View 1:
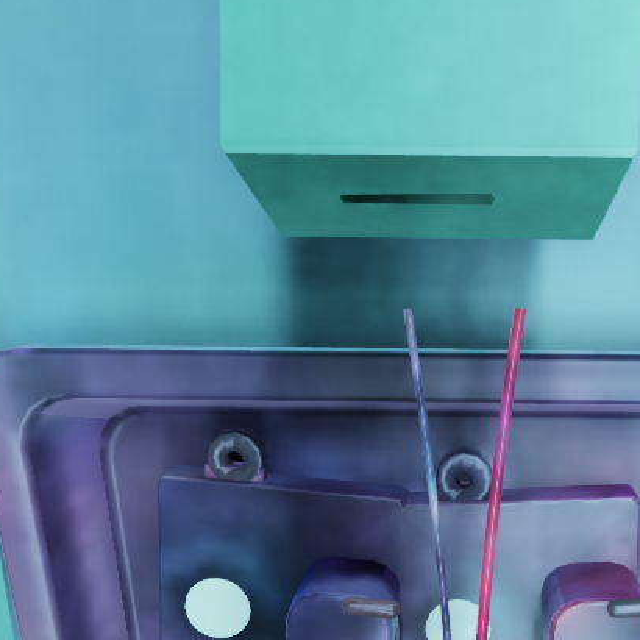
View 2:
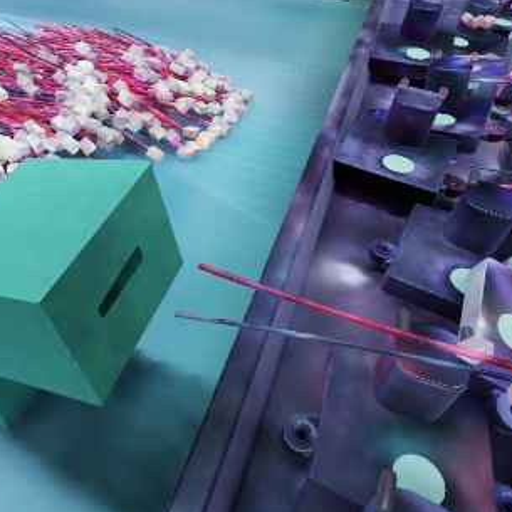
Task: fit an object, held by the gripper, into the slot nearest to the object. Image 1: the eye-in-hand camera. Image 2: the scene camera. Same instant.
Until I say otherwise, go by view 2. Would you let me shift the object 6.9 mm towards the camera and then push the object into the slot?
No. Swing the object's rear end 6° up in the image and 8° towards the camera, pivoting on its leading end. Then make that move, and push it straight in.
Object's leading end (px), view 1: (464, 307)
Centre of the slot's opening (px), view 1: (417, 198)
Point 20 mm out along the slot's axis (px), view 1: (414, 409)
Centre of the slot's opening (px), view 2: (121, 280)
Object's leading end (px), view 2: (187, 288)
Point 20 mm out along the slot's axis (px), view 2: (231, 297)
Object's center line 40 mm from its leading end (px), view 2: (437, 355)
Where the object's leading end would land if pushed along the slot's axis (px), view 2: (142, 281)
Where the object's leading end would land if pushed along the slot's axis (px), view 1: (466, 215)
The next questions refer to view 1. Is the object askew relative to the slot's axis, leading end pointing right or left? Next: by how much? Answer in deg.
Left, 1°
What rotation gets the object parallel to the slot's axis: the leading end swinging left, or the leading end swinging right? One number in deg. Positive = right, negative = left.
1
